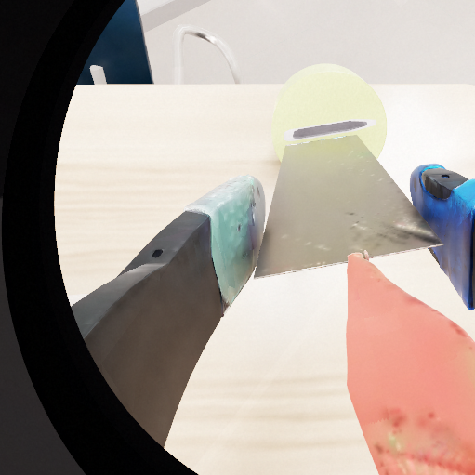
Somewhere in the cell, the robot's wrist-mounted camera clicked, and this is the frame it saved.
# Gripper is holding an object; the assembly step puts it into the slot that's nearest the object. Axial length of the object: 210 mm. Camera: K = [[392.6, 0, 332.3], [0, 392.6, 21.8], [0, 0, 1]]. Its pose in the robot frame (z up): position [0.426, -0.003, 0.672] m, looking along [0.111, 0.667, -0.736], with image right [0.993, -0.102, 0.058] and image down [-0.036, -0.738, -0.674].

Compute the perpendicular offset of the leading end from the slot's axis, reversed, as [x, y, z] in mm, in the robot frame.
[7.6, 0.6, 0.6]
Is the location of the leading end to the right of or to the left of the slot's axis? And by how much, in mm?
7.5 mm left
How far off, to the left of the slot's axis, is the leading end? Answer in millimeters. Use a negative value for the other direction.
7.5
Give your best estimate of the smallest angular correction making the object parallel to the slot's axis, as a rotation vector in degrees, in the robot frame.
[8, 0, 0]
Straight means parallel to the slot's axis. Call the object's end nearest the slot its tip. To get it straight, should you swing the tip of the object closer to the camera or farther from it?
closer
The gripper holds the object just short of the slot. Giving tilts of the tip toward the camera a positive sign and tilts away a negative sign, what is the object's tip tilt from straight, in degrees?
-8°
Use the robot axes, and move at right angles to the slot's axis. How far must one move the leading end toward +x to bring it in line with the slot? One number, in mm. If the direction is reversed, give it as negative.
7.6
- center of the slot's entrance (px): [330, 128]
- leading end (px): [321, 140]
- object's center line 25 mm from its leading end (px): [324, 148]
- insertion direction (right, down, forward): [-0.11, -0.02, 0.99]
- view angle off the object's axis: 10 deg
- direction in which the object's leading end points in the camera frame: [-0.10, 0.12, 0.99]
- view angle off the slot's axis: 17 deg
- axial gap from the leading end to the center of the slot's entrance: 19.6 mm
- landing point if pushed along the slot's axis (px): [318, 130]
